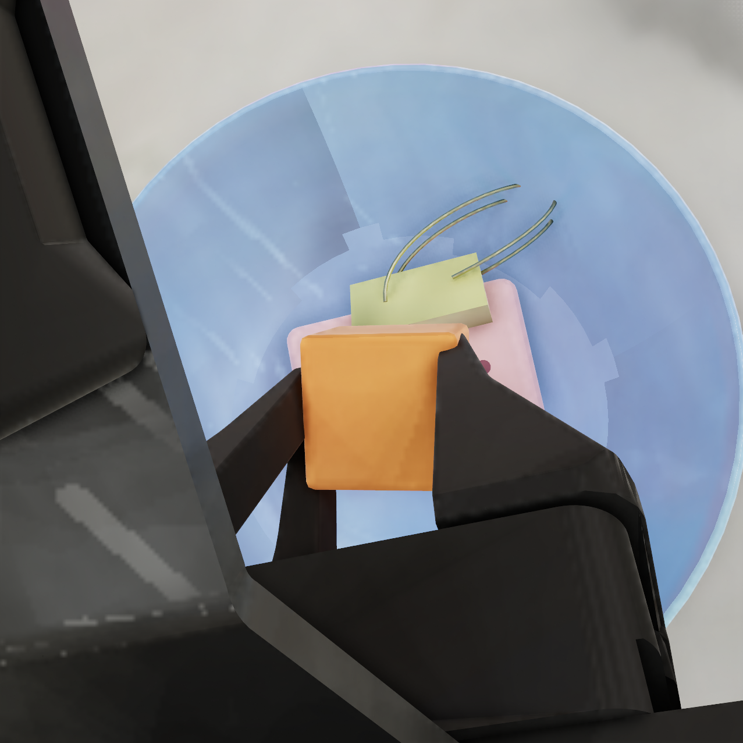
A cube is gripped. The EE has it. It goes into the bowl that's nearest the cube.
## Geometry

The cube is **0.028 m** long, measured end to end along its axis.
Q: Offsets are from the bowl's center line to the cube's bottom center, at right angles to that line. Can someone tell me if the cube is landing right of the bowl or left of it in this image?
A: It's landing right of it.
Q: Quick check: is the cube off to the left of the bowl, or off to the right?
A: It's off to the right.
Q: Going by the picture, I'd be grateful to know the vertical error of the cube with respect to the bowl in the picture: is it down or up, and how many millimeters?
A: Down, 3 mm
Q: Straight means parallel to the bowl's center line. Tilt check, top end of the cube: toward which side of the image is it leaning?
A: Left
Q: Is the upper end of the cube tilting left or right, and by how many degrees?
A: Left, 2 degrees
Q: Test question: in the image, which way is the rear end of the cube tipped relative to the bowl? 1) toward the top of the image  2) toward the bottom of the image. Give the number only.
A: 2
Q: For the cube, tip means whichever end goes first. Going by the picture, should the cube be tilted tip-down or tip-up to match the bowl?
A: tip-down
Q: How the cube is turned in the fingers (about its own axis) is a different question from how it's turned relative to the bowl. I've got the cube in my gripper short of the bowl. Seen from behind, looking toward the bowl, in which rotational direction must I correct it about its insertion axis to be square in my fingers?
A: Counter-clockwise
